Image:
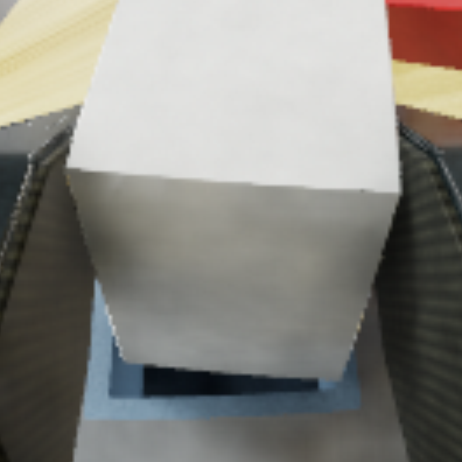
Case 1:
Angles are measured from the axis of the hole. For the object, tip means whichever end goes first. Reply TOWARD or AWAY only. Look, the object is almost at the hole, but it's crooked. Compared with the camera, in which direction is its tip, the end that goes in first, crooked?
AWAY
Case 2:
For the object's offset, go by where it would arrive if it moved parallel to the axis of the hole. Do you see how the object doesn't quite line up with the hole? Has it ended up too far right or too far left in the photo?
It's ended up too far right.
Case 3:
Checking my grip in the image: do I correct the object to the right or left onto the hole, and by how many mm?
Left, 3.7 mm
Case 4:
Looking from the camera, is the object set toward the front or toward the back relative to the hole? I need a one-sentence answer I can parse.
It is set toward the back.
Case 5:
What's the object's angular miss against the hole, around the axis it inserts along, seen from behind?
7 degrees clockwise
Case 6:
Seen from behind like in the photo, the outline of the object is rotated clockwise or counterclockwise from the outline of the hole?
clockwise
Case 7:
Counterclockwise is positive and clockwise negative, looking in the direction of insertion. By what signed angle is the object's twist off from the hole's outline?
-7°
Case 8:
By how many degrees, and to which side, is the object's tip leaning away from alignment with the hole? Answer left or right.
3 degrees, left
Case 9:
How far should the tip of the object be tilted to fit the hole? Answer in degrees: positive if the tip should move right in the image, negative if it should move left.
+3°
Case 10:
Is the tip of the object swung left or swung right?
It's swung left.
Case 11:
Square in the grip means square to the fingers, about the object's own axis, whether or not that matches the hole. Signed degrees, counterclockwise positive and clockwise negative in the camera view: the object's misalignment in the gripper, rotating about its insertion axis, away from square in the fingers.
-7°
